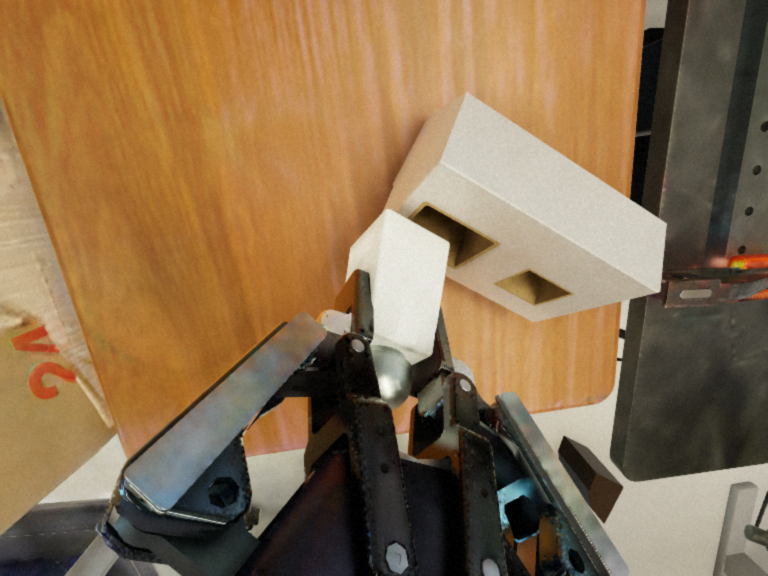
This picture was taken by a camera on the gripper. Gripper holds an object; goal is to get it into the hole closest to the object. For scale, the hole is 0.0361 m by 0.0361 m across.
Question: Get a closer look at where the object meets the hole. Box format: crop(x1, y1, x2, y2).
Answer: crop(260, 80, 570, 390)
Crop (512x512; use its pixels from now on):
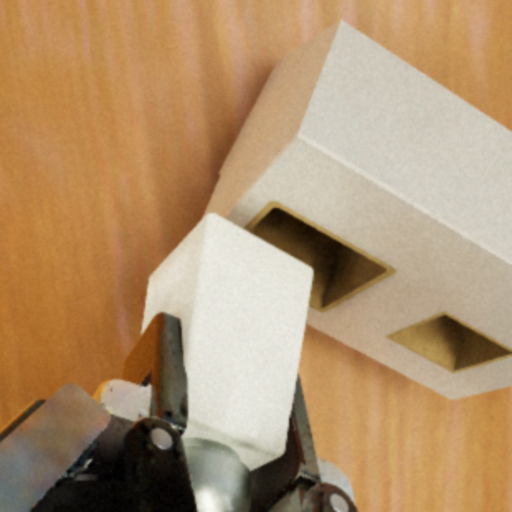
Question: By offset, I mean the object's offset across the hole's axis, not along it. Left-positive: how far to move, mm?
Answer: -18.3 mm
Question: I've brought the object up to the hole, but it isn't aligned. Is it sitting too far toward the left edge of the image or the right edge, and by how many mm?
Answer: The left edge, 18.3 mm
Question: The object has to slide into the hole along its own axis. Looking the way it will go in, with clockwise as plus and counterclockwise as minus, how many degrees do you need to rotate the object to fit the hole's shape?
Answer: -7.2°
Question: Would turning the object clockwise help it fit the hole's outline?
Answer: No.
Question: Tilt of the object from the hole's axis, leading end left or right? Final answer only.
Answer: left
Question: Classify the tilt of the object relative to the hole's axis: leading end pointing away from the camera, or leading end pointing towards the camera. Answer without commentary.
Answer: away
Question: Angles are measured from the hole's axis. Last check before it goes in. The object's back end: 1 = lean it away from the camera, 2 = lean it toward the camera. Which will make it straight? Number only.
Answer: 1
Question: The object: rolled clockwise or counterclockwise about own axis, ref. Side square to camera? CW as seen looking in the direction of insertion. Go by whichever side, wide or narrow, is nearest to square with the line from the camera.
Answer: clockwise
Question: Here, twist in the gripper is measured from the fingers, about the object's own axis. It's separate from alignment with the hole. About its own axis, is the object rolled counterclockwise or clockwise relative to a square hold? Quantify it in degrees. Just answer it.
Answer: 1.6° clockwise
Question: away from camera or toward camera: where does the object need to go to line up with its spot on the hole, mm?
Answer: toward camera, 2.4 mm
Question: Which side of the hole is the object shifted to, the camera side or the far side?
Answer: The far side, 2.4 mm.
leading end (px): (229, 271)
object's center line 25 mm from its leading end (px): (218, 343)
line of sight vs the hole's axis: 59.1°
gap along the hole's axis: 9.3 mm
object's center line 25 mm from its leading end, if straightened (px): (199, 347)
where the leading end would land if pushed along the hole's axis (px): (239, 245)
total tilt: 16.3°
